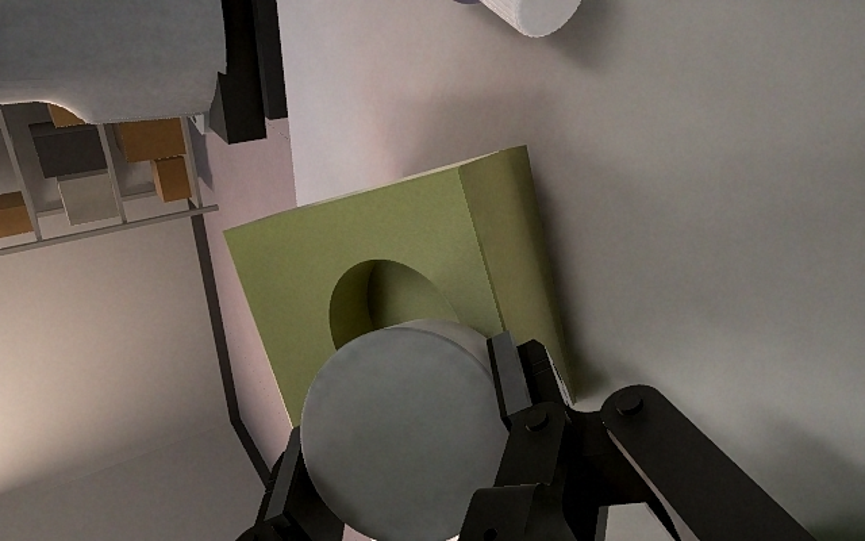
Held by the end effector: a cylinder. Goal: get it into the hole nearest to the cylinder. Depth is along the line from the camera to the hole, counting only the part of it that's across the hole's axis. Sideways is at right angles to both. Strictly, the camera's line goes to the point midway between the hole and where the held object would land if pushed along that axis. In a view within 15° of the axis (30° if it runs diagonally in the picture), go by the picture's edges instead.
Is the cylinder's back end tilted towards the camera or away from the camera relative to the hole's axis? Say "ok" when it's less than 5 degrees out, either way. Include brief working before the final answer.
If it were straight, the cylinder would be seen about 44° from end-on
It's seen about 16° from end-on
Its back end leans 44 - 16 = 28° towards the camera, so its leading end points away from the camera
Answer: towards
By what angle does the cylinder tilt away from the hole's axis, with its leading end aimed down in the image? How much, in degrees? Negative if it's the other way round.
2
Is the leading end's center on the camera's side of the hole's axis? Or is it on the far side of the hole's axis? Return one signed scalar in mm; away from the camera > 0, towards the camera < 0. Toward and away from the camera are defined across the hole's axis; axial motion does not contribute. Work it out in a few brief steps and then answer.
Leading end at x=432, y=407, hole at x=393, y=338
Gap along the axis ≈ 13.0 mm
Pushed straight in, it lands at x=453, y=387
Its miss has a component of 17.0 px towards the camera
Scale that way ≈ 2.3 px/mm
Offset = 17.0 / 2.3 = 7.4 mm
Answer: -7.4
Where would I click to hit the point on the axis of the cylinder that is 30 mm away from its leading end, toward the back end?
x=408, y=430
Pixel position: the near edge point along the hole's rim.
x=443, y=294
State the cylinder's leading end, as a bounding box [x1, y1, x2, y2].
[348, 318, 522, 496]
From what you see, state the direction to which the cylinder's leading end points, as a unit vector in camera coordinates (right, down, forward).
[0.21, 0.01, 0.98]
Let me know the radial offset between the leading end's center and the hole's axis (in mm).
25.7 mm
